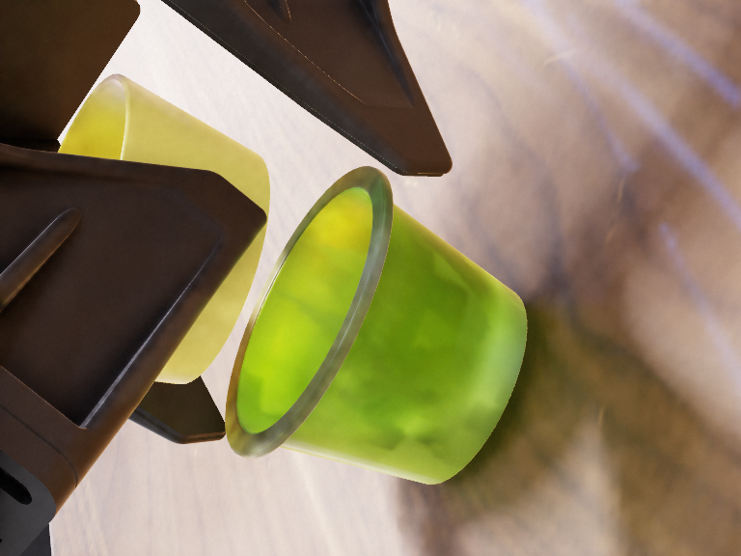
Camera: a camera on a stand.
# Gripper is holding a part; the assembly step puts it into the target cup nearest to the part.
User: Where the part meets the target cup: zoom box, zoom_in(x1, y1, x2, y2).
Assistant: zoom_in(100, 90, 500, 490)
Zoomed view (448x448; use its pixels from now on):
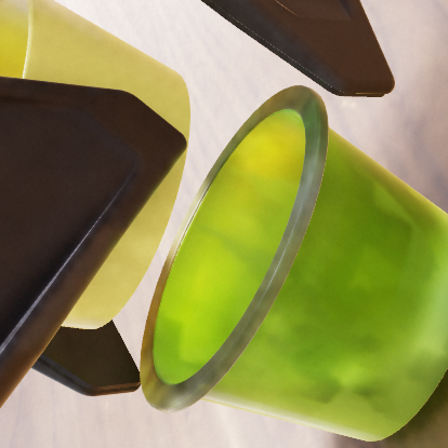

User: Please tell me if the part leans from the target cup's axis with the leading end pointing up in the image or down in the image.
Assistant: Up

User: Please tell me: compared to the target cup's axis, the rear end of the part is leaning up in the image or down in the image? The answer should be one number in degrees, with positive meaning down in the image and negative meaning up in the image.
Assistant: 6
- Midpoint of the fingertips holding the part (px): (78, 206)
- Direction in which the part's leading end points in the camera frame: [0.87, 0.30, 0.38]

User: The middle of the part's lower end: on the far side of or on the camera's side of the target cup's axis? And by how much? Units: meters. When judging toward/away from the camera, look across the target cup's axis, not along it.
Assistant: Far side, 0.0005 m
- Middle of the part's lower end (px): (130, 199)
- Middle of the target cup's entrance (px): (225, 244)
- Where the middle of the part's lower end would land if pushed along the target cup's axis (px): (224, 243)
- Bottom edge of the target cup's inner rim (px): (161, 380)

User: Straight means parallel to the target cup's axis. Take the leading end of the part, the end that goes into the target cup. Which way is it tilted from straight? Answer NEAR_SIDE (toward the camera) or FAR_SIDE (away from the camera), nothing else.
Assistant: FAR_SIDE
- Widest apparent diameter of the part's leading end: 275 px
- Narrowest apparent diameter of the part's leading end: 84 px
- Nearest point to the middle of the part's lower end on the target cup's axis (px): (130, 200)
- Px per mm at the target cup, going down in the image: 6.3
